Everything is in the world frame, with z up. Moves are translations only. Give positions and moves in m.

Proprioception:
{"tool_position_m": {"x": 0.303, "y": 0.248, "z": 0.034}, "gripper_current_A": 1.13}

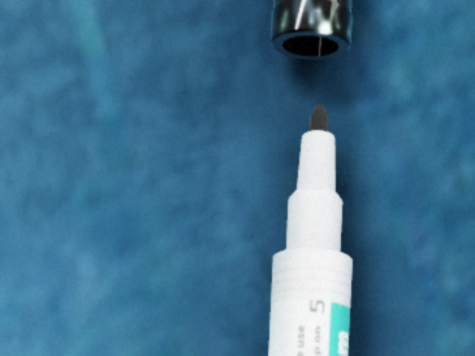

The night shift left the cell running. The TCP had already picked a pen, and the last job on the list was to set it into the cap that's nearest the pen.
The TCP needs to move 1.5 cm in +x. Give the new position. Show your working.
Now at {"x": 0.303, "y": 0.248, "z": 0.034}
Move by {"x": 0.015, "y": 0.000, "z": 0.000}
x: 0.303 + 0.015 = 0.318
y: 0.248 + 0.000 = 0.248
z: 0.034 + 0.000 = 0.034
=> {"x": 0.318, "y": 0.248, "z": 0.034}
